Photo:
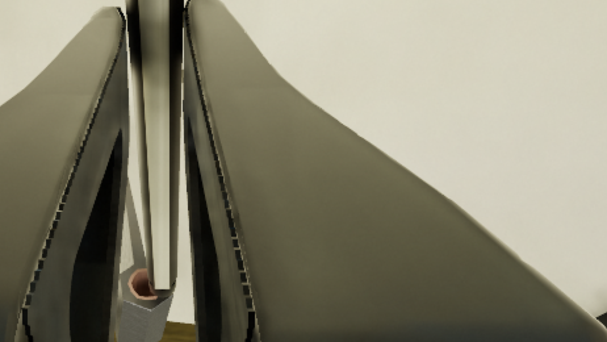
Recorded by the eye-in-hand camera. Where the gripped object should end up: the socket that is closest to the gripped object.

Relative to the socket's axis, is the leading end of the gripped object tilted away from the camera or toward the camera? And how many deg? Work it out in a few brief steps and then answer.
If it were straight, the gripped object would be seen about 28° from end-on
It's seen about 21° from end-on
Its tail end leans 28 - 21 = 7° toward the camera, so its leading end points away from the camera
Answer: 7° away

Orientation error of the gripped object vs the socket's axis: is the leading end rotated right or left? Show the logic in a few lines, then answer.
Leading end at [162, 286]
50 mm back along its center line: [160, 203]
If it were straight, that would be at [187, 182]
The difference has a component of 22.5 px left
At about 4.65 px/mm, that's 22.5 / 4.65 = 4.8 mm
Its tail end leans asin(4.8 / 50) = 6° that way, so its leading end points right
Answer: right

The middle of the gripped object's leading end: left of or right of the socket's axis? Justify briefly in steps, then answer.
Leading end at [162, 286], socket at [146, 284]
Gap along the axis ≈ 2.1 mm
Pushed straight in, it lands at [161, 289]
Its miss has a component of 16.3 px right
Scale that way ≈ 3.56 px/mm
Offset = 16.3 / 3.56 = 4.6 mm
Answer: right

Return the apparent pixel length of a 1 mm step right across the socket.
3.6

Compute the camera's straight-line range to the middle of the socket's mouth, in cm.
19.9 cm
